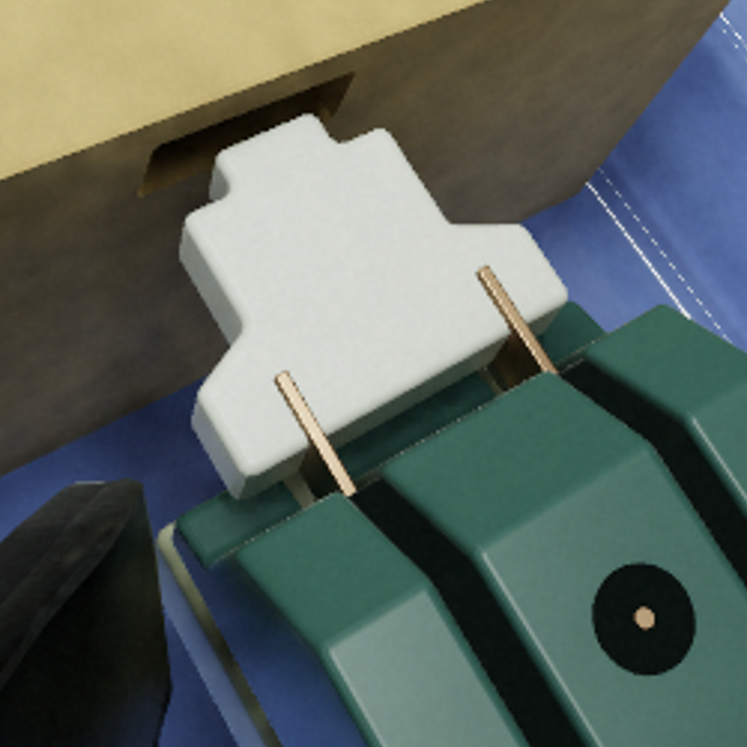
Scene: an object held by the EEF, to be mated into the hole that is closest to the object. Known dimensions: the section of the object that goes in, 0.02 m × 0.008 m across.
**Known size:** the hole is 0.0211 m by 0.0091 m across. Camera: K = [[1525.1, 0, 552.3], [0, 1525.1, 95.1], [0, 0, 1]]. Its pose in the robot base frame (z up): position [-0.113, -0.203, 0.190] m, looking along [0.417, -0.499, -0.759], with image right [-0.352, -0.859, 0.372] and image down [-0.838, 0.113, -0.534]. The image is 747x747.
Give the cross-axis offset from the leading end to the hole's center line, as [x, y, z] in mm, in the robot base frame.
[0.4, -1.6, -2.9]
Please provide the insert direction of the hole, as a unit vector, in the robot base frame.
[0.97, 0.25, 0.00]
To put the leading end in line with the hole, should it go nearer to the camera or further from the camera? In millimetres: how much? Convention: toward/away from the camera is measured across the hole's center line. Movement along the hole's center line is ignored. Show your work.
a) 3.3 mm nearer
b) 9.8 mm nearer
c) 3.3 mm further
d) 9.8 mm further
Leading end at (258, 150), hole at (249, 133)
Gap along the axis ≈ 3.2 mm
Pushed straight in, it lands at (240, 122)
Its miss has a component of 13.6 px nearer to the camera
Scale that way ≈ 4.07 px/mm
Offset = 13.6 / 4.07 = 3.3 mm
Answer: c
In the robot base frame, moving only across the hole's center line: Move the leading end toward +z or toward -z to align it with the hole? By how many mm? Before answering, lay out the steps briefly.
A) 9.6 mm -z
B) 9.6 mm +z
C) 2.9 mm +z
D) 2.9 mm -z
Move to the right ≈ 0.1 mm, along [0.23, -0.86, 0.45]
Move further from the camera ≈ 3.3 mm, along [0.12, -0.44, -0.89]
z: 0.1 × 0.45 + 3.3 × -0.89 = -2.9 mm
Answer: D
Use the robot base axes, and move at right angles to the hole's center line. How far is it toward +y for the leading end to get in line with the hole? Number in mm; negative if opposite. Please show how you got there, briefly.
Move to the right ≈ 0.1 mm, along [0.23, -0.86, 0.45]
Move further from the camera ≈ 3.3 mm, along [0.12, -0.44, -0.89]
y: 0.1 × -0.86 + 3.3 × -0.44 = -1.5 mm
Answer: -1.5
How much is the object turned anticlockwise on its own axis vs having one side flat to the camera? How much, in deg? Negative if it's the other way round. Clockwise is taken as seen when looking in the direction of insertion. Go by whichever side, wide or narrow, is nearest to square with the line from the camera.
-20
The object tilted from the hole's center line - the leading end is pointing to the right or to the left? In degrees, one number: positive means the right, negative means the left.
1
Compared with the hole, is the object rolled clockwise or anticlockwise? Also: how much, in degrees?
Anticlockwise, 7 degrees
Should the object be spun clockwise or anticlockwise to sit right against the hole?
clockwise
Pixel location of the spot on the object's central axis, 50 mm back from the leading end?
(568, 654)
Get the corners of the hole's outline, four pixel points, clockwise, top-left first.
(154, 147), (357, 69), (331, 120), (136, 198)
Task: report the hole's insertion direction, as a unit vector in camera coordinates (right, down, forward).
[-0.56, -0.78, 0.28]
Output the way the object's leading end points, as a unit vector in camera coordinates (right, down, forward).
[-0.55, -0.79, 0.29]
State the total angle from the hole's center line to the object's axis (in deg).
1 degree
